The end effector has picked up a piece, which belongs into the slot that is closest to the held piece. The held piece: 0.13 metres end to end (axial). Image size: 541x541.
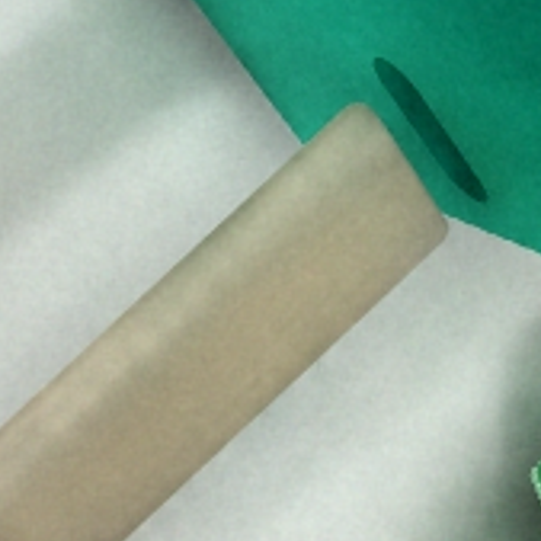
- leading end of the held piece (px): (406, 165)
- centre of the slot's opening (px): (430, 132)
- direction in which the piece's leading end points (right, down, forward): [0.73, -0.68, 0.12]
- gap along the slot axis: 2.1 mm
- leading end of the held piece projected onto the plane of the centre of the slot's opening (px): (425, 147)

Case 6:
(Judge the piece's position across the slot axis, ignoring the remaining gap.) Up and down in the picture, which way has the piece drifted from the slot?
Down

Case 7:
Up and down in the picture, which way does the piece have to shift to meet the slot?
Up

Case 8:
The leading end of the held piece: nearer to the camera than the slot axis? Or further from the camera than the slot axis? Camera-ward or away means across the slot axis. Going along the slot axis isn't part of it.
further

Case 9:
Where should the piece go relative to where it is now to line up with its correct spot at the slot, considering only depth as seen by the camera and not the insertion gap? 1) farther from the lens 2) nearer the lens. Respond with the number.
2

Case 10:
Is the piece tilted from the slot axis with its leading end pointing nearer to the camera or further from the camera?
further

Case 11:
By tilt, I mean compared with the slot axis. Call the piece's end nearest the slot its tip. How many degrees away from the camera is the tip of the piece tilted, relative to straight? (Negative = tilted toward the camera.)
6°
